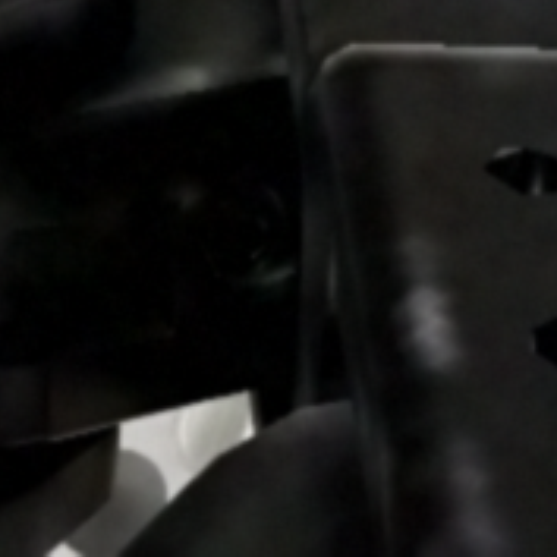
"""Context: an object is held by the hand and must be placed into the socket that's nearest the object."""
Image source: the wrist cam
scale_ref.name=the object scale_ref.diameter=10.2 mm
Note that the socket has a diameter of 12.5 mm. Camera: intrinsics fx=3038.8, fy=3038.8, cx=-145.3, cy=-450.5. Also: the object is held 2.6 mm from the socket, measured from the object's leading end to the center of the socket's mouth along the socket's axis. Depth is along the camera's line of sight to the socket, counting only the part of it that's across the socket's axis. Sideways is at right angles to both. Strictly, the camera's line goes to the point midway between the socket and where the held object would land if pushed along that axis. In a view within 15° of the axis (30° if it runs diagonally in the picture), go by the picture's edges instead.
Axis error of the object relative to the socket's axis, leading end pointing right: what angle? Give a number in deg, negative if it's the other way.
-9
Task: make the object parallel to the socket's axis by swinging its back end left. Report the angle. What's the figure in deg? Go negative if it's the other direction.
9
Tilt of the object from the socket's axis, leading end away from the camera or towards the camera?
away
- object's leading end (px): (220, 436)
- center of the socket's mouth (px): (109, 503)
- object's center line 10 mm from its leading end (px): (229, 414)
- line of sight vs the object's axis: 13°
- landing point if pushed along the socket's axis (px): (226, 449)
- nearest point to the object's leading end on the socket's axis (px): (102, 490)
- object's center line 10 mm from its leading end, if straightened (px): (195, 386)
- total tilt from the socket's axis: 26°
